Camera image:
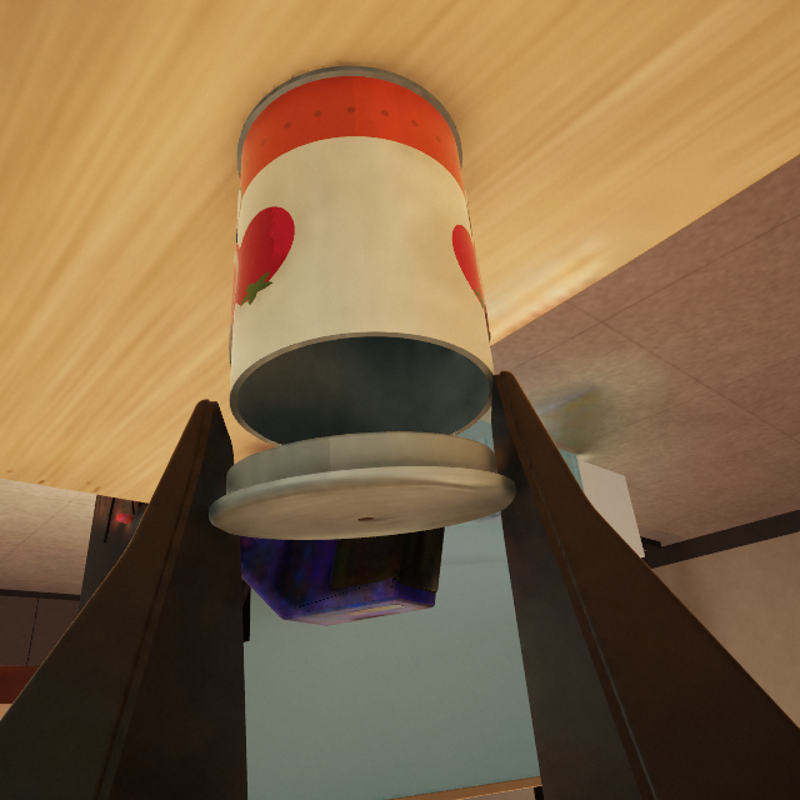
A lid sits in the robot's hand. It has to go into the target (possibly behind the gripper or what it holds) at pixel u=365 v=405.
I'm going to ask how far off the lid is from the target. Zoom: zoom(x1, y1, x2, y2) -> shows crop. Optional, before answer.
zoom(130, 210, 580, 660)
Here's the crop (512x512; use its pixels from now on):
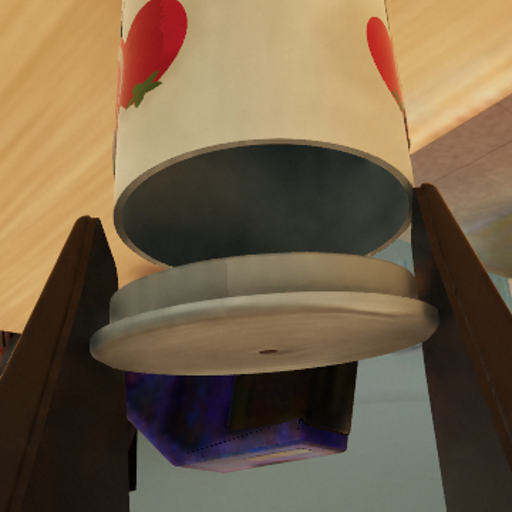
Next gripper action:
Swing the lid's tail end 8 deg nearer to the camera, pivoting on its leading end. Shift the lid 0.9 mm to the right and 2.2 mm further from the camera. Then guide it straight in.
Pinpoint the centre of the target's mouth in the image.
[267, 222]
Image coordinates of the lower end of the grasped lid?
[265, 296]
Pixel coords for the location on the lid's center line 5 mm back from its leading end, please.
[267, 332]
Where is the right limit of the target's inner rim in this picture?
[408, 214]
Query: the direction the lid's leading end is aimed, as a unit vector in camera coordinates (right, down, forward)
[-0.09, -0.94, 0.33]
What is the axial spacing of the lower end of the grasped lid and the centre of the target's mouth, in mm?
12.5 mm
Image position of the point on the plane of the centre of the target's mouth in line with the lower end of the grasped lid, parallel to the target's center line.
[260, 216]
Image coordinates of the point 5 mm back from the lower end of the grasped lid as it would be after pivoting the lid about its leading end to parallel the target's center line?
[266, 331]
